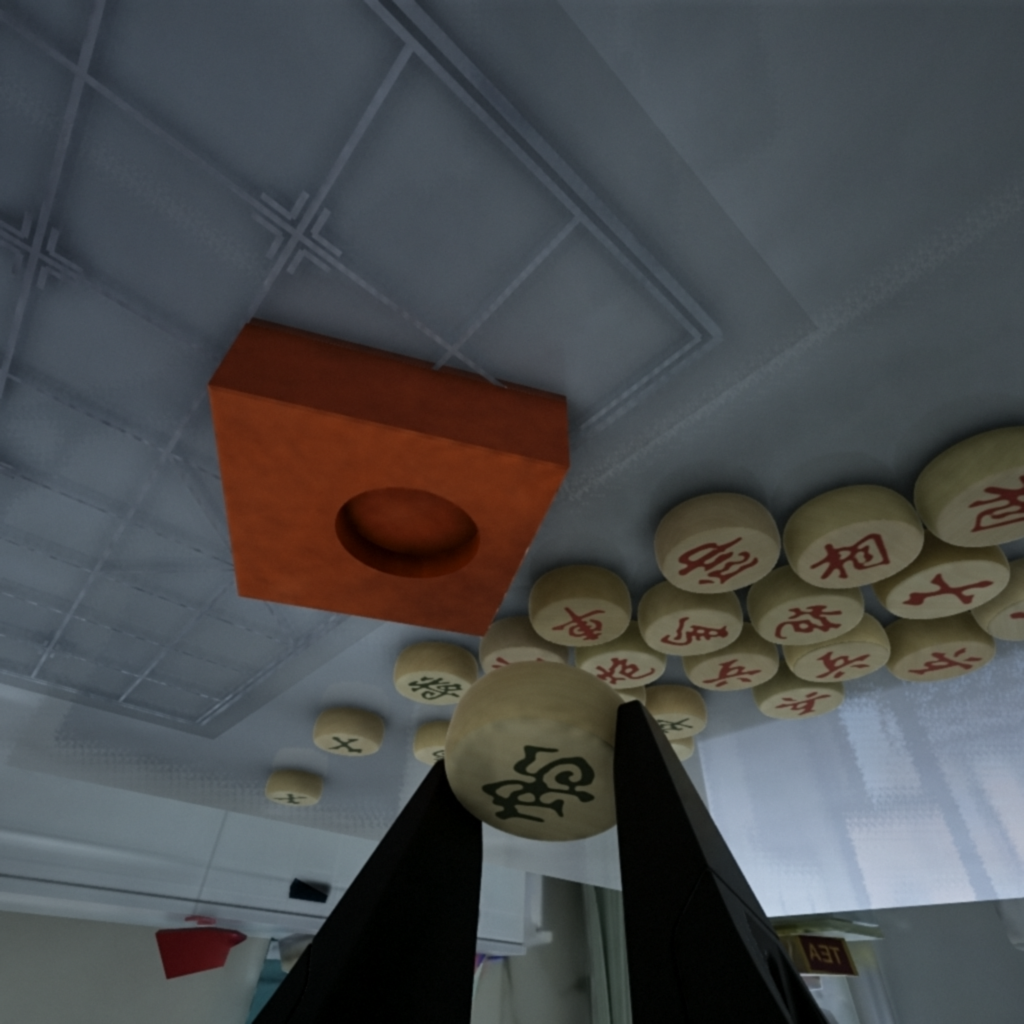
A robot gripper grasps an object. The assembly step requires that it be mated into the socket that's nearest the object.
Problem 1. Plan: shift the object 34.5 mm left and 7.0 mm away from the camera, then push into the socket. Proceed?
Not yet. Swing the object's back end 8 degrees right and 19 degrees away from the camera, pivoting on its leading end. Then make that move, and guide it straight in.
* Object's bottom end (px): (545, 724)
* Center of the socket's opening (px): (408, 536)
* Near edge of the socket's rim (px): (405, 487)
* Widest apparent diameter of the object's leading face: 179 px
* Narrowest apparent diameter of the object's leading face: 123 px
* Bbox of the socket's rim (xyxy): [334, 487, 479, 578]
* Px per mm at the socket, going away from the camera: 2.4
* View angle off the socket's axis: 52 degrees
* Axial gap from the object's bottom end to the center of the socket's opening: 49.1 mm
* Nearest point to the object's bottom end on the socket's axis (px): (372, 725)
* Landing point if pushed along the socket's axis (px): (544, 532)
